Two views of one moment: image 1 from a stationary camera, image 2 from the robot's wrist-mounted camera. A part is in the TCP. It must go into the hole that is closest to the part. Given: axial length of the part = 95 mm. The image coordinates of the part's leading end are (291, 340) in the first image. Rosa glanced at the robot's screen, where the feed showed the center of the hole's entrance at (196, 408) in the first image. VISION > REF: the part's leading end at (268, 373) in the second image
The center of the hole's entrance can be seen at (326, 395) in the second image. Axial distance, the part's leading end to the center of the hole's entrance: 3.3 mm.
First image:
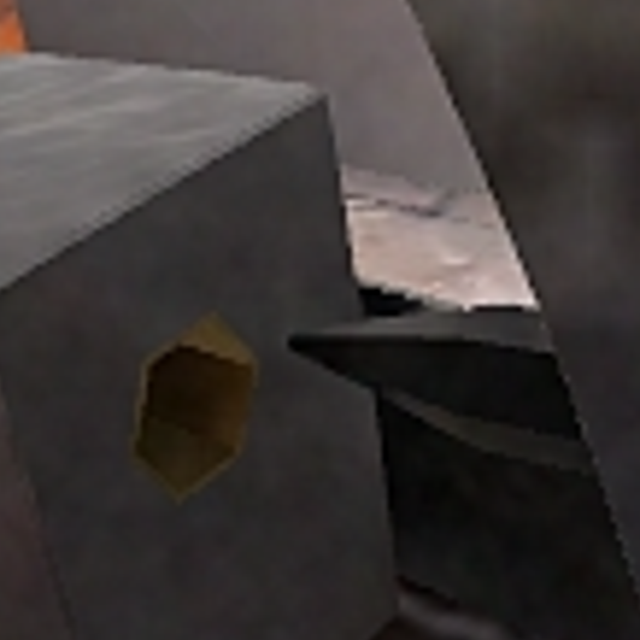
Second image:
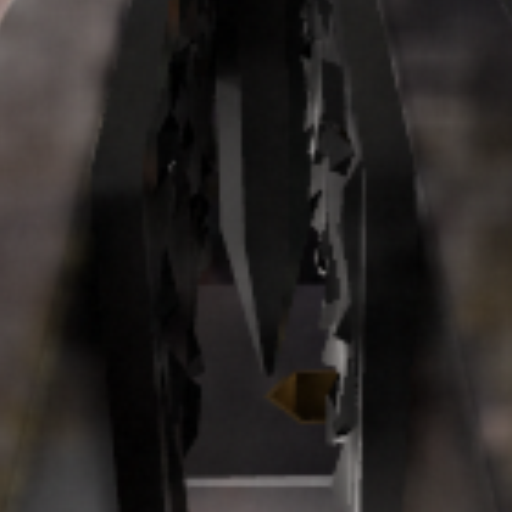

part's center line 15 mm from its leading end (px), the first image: (508, 379)
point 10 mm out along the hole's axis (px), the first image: (326, 457)
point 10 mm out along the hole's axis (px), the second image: (328, 289)
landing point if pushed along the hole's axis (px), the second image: (268, 409)
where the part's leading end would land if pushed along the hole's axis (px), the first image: (249, 328)
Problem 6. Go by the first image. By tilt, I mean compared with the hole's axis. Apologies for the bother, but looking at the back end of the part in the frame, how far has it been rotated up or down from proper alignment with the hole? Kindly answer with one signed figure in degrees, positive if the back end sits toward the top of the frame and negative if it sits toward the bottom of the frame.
+6°
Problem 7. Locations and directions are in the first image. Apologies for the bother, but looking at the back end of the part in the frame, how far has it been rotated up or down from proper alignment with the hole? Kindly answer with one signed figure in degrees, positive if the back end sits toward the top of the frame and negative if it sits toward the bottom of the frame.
+6°
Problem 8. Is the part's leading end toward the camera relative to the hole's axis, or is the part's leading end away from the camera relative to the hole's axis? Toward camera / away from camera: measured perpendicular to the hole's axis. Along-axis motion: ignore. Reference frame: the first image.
away
